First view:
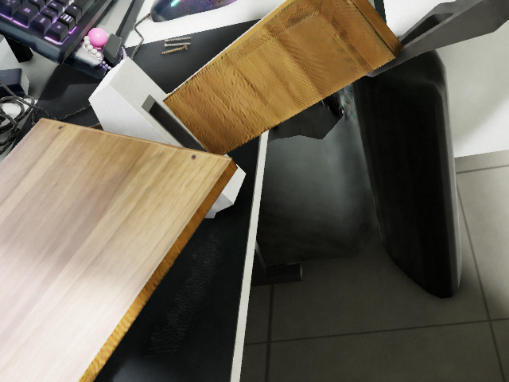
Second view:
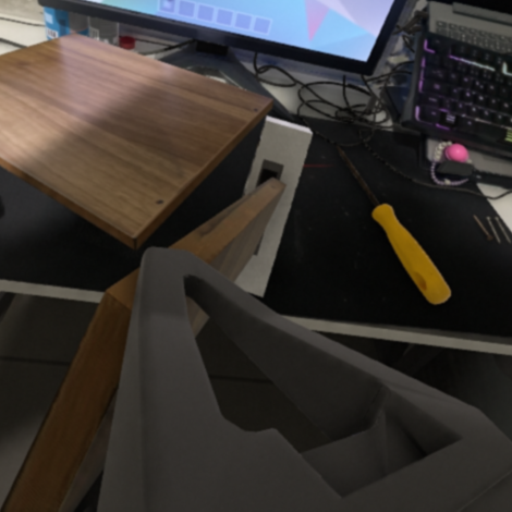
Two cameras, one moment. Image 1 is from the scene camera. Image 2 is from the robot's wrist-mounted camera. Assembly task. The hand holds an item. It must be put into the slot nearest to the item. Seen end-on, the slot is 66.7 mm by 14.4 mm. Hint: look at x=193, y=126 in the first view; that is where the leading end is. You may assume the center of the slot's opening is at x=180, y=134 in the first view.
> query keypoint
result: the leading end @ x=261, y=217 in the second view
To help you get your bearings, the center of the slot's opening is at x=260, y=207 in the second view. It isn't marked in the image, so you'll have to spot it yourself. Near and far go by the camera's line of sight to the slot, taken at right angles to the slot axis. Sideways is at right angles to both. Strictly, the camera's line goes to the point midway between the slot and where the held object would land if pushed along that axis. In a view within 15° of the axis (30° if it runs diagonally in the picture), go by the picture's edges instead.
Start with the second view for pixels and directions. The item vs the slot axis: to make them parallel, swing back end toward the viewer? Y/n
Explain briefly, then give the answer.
Leading end at x=261, y=217
50 mm back along its center line: x=245, y=235
If it were straight, that would be at x=258, y=249
The difference has a component of 10.9 px toward the viewer
At about 1.47 px/mm, that's 10.9 / 1.47 = 7.4 mm
Its back end leans asin(7.4 / 50) = 9° that way, so its leading end points away from the viewer
So: No

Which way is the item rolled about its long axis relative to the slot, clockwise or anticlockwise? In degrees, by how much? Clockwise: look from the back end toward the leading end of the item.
Clockwise, 9°

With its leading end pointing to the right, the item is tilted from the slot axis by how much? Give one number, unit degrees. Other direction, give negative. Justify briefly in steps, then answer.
Leading end at x=261, y=217
50 mm back along its center line: x=245, y=235
If it were straight, that would be at x=258, y=249
The difference has a component of 14.5 px to the left
At about 1.53 px/mm, that's 14.5 / 1.53 = 9.5 mm
Its back end leans asin(9.5 / 50) = 11° that way, so its leading end points to the right
So: +11

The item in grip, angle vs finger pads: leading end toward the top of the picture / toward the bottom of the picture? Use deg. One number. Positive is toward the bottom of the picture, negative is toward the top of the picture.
+2

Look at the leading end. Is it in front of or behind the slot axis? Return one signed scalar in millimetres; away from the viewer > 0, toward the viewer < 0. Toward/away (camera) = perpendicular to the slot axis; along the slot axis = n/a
+1.4
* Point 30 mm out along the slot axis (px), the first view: x=203, y=119
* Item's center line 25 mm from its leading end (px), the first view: x=208, y=116
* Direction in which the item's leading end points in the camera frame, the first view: [-0.56, 0.25, 0.79]
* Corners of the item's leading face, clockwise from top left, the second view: x=272, y=176, x=287, y=184, x=250, y=258, x=236, y=249
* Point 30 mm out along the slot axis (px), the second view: x=258, y=223
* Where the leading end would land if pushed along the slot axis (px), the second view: x=262, y=209
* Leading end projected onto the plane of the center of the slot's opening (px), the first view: x=182, y=133
